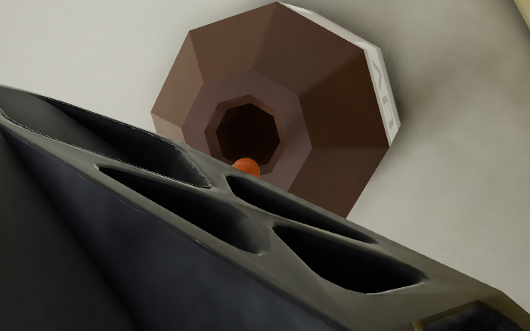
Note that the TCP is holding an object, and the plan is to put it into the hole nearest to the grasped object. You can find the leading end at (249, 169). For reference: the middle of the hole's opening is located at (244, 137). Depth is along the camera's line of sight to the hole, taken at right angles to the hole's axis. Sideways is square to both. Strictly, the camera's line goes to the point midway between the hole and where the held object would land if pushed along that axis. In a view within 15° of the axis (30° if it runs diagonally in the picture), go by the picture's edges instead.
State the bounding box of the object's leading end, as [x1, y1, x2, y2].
[237, 156, 262, 182]

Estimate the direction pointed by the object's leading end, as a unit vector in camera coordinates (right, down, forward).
[0.28, -0.16, 0.95]

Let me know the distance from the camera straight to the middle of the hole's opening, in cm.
10.5 cm

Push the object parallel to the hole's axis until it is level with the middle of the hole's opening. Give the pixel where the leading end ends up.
(258, 163)

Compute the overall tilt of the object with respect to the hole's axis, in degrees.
0 degrees
